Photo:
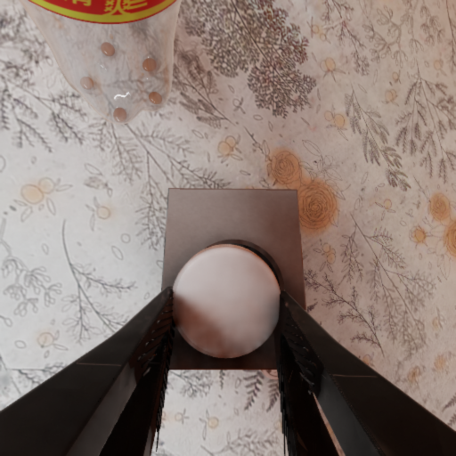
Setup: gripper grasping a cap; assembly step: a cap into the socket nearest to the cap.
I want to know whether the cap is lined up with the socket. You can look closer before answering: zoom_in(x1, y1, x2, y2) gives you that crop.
zoom_in(110, 170, 330, 390)
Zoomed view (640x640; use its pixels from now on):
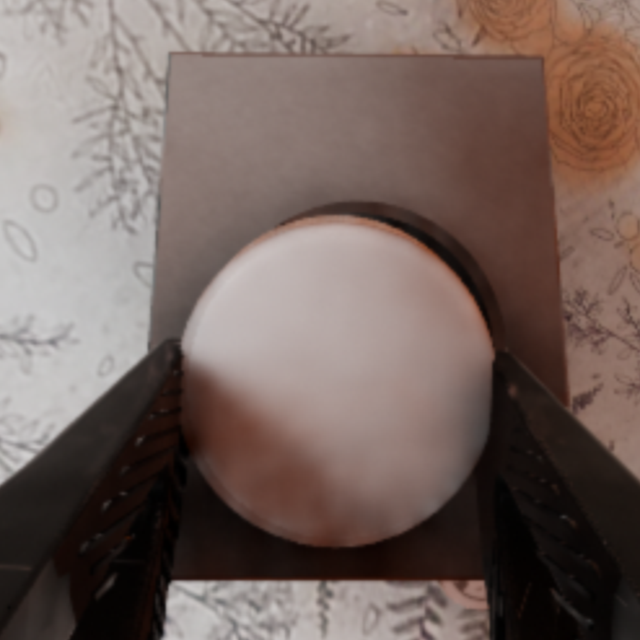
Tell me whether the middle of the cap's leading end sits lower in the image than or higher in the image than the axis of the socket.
lower
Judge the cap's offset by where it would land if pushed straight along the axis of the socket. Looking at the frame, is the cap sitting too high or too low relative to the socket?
Too low
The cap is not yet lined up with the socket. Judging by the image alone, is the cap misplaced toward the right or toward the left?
Toward the left
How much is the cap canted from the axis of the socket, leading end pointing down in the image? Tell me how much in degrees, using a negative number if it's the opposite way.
-12.9
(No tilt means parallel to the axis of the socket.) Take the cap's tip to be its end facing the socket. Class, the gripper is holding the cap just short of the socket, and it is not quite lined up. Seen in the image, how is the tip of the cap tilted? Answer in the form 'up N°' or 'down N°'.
up 12.9°
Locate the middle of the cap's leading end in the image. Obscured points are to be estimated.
(336, 360)
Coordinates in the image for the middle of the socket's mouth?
(359, 344)
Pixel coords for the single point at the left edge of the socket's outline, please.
(211, 344)
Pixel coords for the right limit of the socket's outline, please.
(506, 344)
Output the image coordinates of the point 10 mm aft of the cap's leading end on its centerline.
(336, 376)
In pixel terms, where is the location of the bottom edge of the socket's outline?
(360, 504)
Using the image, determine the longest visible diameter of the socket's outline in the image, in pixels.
303 px
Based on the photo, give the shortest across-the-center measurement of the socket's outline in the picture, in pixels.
294 px
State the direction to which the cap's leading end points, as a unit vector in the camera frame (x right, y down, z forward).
[-0.02, 0.05, 1.00]
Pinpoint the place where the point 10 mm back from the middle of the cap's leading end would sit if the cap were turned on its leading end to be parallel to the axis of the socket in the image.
(337, 358)
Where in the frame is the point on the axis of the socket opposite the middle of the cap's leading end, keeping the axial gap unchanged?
(361, 342)
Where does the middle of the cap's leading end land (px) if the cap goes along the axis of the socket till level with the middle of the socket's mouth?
(335, 361)
